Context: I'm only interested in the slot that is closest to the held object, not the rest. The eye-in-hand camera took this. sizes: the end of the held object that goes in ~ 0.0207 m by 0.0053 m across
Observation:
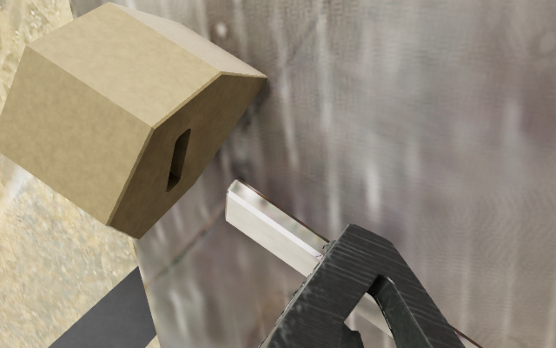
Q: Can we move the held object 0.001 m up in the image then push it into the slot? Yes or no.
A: No. Swing the held object's rear end 5° closer to the camera, pivoting on its leading end. Twist it 19° clockwise, as seen from its rear end. Then make that move, and guide it straight in.

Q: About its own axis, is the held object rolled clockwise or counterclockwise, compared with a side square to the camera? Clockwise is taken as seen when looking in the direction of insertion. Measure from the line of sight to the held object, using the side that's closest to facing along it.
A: clockwise
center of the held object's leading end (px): [227, 197]
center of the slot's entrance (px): [178, 161]
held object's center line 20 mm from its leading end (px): [296, 243]
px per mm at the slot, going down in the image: 4.1
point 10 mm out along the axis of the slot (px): [211, 183]
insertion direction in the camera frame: [-0.83, -0.53, 0.14]
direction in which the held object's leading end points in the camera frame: [-0.83, -0.55, 0.06]
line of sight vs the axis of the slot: 72°
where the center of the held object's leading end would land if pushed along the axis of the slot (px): [176, 163]
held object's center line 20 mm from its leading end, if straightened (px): [296, 242]
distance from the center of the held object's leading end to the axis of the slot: 0.001 m
